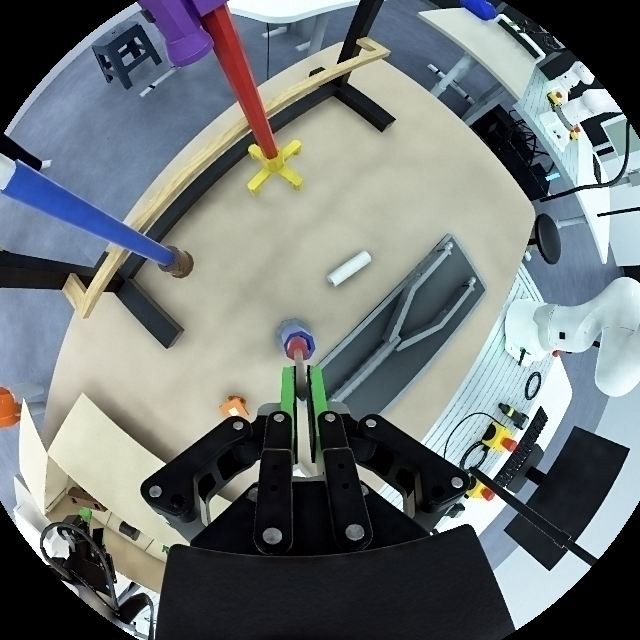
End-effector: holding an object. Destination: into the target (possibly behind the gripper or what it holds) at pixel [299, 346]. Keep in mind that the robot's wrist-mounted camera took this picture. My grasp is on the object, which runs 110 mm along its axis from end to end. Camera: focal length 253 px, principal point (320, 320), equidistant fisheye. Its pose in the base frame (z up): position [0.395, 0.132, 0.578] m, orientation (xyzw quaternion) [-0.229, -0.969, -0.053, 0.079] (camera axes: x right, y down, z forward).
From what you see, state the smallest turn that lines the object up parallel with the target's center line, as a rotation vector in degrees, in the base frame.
[4, -6, 0]

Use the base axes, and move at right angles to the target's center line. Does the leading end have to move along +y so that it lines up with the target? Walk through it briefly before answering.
Move right ≈ 2.7 mm, along [-0.90, 0.44, 0.00]
Move toward the bottom of the picture ≈ 2.5 mm, along [0.44, 0.90, 0.00]
y: 2.7 × 0.44 + 2.5 × 0.9 = 3.4 mm
=> yes

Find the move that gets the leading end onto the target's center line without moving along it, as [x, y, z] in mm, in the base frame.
[-1.3, 3.4, 0.0]

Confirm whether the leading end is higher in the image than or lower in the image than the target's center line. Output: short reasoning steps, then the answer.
Leading end at (297, 345), target at (299, 346)
Gap along the axis ≈ 6.0 mm
Pushed straight in, it lands at (297, 344)
Its miss has a component of 2.5 px toward the top of the picture
Scale that way ≈ 0.99 px/mm
Offset = 2.5 / 0.99 = 2.5 mm
=> higher

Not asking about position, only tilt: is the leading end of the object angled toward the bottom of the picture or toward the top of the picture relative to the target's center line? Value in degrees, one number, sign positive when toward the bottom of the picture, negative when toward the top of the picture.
-7

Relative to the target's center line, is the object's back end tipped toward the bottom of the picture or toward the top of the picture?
down

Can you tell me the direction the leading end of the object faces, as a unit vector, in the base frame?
[-0.11, -0.07, -0.99]

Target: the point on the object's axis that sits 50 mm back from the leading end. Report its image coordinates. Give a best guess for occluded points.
(299, 363)

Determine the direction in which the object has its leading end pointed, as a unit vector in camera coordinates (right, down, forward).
[-0.11, -0.18, 0.98]

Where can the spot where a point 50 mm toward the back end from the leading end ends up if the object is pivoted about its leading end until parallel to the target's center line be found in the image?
(303, 355)
